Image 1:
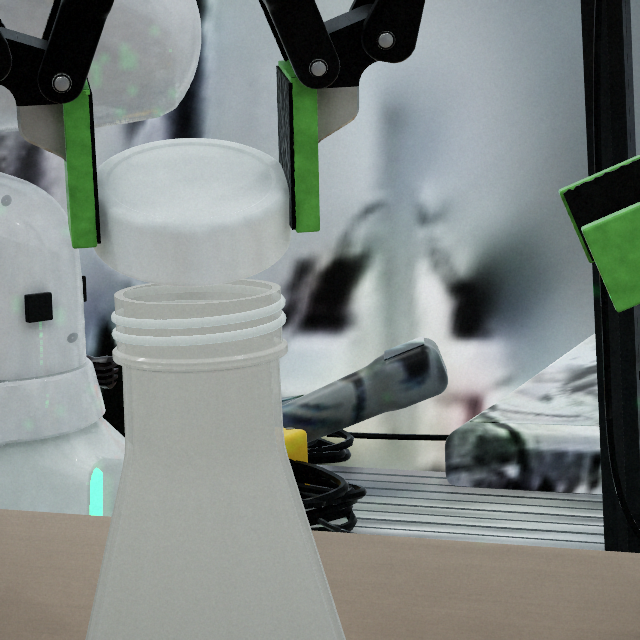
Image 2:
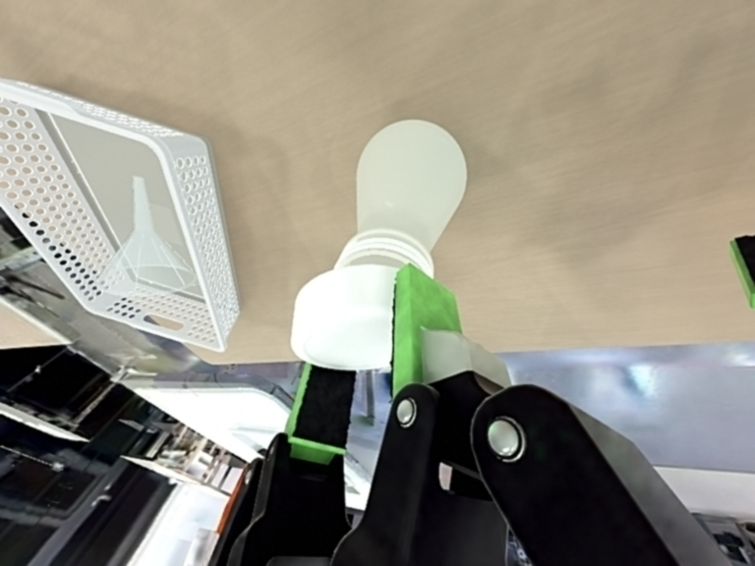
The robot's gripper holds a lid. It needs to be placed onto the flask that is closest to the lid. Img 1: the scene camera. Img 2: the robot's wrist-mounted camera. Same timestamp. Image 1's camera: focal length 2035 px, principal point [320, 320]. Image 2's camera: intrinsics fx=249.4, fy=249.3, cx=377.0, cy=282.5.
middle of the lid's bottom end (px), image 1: [191, 239]
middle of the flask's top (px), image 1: [196, 290]
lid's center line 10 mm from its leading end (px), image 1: [190, 207]
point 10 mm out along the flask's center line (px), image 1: [194, 254]
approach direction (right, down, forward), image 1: [0.04, 0.99, 0.17]
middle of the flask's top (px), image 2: [379, 291]
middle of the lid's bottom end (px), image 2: [364, 305]
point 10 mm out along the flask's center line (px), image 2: [375, 306]
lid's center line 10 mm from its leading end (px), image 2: [365, 327]
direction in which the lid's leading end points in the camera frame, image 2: [-0.09, -0.80, 0.59]
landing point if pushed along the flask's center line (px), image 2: [370, 285]
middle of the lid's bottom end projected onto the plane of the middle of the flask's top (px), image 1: [194, 287]
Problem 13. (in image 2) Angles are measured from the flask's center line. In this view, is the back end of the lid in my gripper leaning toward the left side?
No
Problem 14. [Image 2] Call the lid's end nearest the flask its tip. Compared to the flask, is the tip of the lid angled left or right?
Left.
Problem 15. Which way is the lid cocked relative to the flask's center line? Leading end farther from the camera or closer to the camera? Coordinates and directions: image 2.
closer
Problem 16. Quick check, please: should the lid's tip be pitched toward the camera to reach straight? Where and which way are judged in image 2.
No
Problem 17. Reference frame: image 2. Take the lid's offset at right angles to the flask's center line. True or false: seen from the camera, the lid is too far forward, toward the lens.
True
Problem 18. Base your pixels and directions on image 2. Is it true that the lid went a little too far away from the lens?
No
